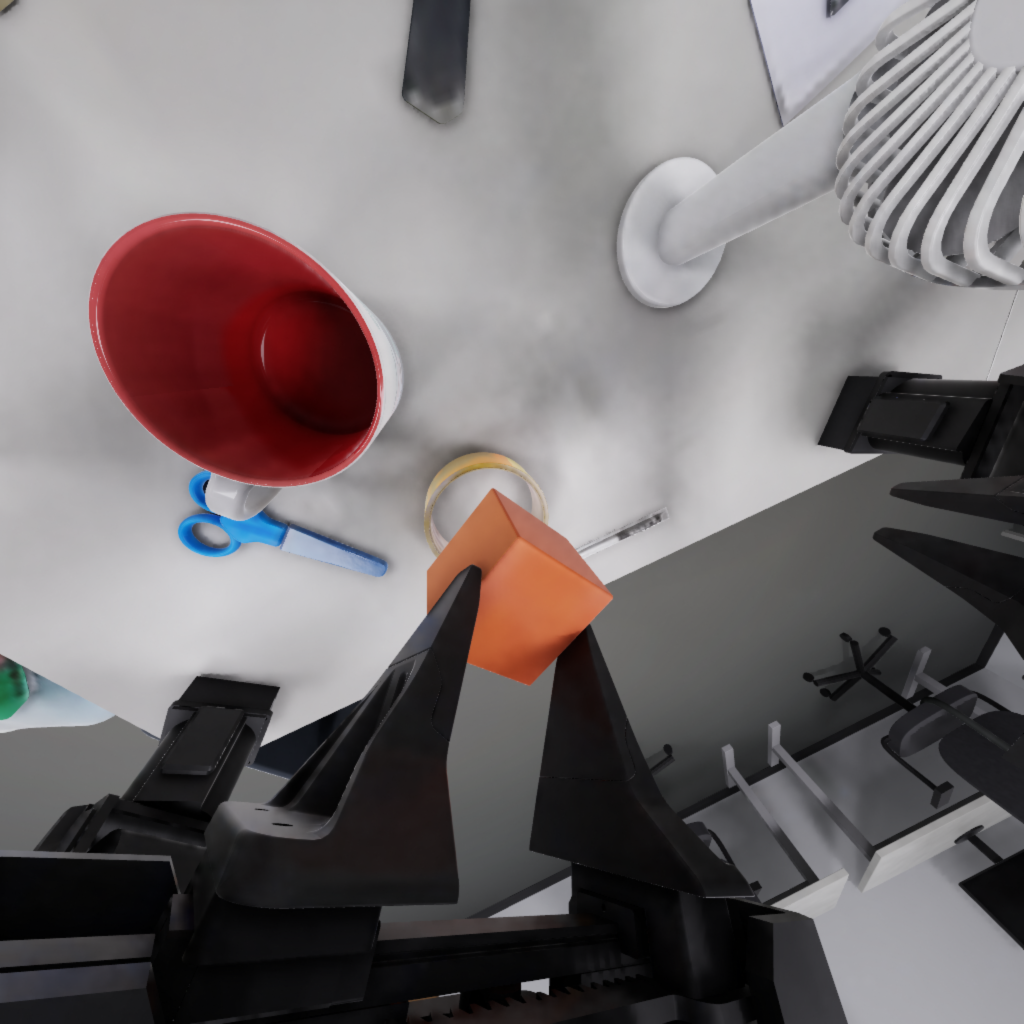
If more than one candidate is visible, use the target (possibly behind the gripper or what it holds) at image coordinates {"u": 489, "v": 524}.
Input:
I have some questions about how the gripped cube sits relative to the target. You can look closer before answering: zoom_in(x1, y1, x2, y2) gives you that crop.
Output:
zoom_in(330, 390, 630, 690)
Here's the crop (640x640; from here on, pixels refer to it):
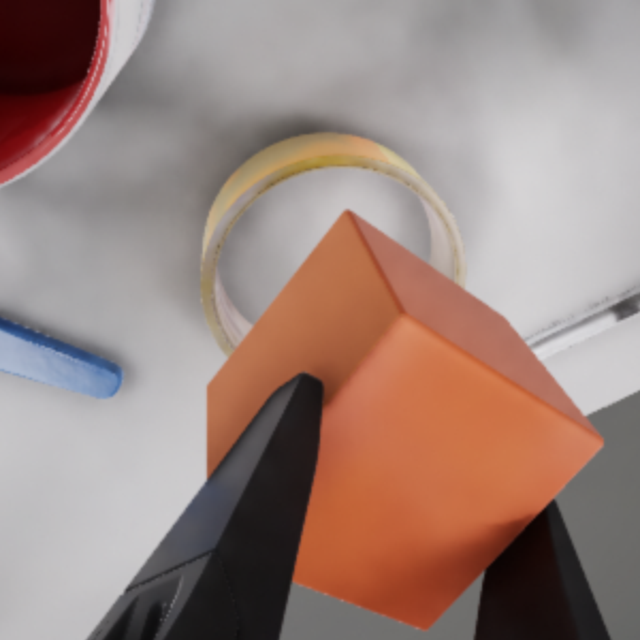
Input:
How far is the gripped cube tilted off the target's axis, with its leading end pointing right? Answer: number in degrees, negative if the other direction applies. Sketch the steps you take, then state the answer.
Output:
Leading end at x=361, y=350
30 mm back along its center line: x=391, y=430
If it were straight, that would be at x=389, y=431
The difference has a component of 2.9 px right
At about 5.16 px/mm, that's 2.9 / 5.16 = 0.6 mm
Its rear end leans asin(0.6 / 30) = 1° that way, so its leading end points left
Answer: -1
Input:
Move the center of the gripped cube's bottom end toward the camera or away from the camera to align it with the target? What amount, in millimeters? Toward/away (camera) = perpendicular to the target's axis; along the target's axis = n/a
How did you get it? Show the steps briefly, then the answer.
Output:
Leading end at x=361, y=350, target at x=339, y=286
Gap along the axis ≈ 63.7 mm
Pushed straight in, it lands at x=324, y=244
Its miss has a component of 44.9 px toward the camera
Scale that way ≈ 2.79 px/mm
Offset = 44.9 / 2.79 = 16.1 mm
Answer: away, 16.1 mm
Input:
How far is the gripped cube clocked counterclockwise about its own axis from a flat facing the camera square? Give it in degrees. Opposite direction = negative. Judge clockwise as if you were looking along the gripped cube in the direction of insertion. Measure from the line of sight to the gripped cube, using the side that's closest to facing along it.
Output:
34
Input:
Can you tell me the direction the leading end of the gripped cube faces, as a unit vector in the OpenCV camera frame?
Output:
[-0.24, -0.40, 0.88]
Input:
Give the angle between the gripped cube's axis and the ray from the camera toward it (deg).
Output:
34°
